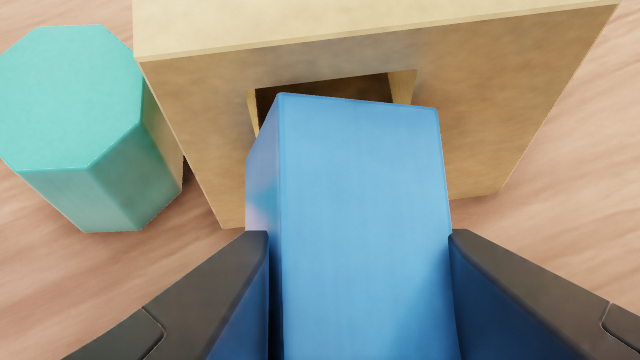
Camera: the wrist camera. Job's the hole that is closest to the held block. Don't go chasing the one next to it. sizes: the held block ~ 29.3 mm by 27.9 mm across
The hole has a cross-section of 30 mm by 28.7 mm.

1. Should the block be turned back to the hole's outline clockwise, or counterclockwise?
counterclockwise

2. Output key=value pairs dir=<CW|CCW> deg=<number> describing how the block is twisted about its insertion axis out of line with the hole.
dir=CW deg=17.6

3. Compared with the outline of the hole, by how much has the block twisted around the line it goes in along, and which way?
Clockwise, 17.6°.

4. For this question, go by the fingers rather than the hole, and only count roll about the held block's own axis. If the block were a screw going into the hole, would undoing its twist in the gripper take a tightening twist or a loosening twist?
It would take a loosening twist of 15.3 degrees.

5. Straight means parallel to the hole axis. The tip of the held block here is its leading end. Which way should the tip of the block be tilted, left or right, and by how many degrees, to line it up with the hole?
Left, 4.9 degrees

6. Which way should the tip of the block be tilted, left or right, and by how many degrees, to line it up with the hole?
Left, 4.9 degrees
